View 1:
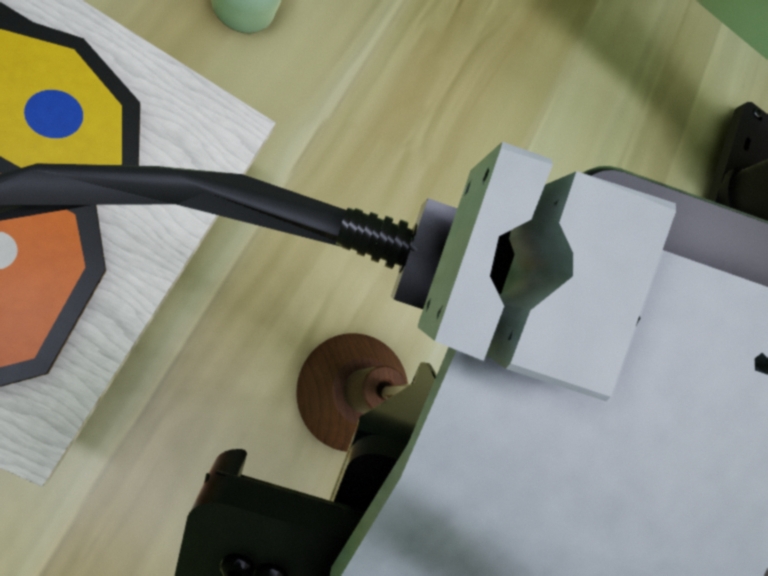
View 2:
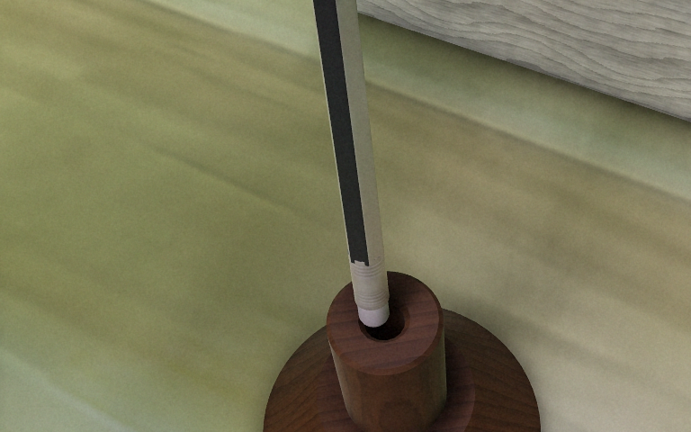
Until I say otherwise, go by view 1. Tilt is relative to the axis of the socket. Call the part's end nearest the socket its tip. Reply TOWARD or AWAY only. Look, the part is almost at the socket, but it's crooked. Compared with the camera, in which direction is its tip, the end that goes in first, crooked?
AWAY

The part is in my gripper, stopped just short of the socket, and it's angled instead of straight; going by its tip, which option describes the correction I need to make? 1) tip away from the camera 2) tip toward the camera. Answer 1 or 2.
2

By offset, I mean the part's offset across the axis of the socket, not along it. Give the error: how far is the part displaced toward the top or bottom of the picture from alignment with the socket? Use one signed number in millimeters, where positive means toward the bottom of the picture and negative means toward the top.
+2.0 mm

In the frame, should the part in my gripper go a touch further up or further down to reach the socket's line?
up
